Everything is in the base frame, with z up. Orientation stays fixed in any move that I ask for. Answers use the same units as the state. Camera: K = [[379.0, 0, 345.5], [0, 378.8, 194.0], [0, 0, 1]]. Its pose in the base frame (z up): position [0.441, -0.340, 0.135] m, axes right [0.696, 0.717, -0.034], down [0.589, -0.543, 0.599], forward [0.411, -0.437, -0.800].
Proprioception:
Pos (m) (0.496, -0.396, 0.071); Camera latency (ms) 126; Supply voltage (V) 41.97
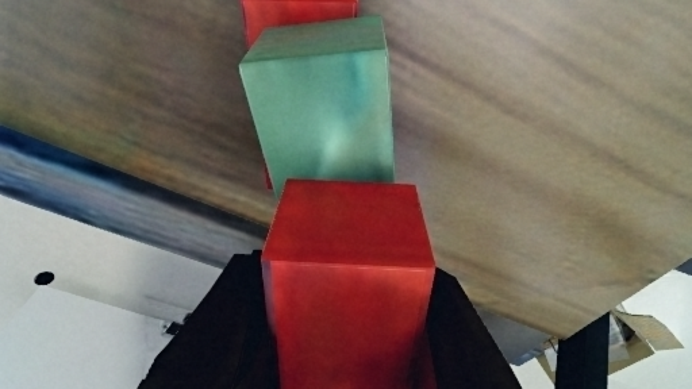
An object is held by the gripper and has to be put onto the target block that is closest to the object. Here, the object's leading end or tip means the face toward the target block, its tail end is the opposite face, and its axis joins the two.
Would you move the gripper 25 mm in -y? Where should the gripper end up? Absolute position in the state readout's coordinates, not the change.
(0.496, -0.421, 0.071)
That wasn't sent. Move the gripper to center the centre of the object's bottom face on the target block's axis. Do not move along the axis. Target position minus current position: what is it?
(-0.023, 0.017, 0.000)
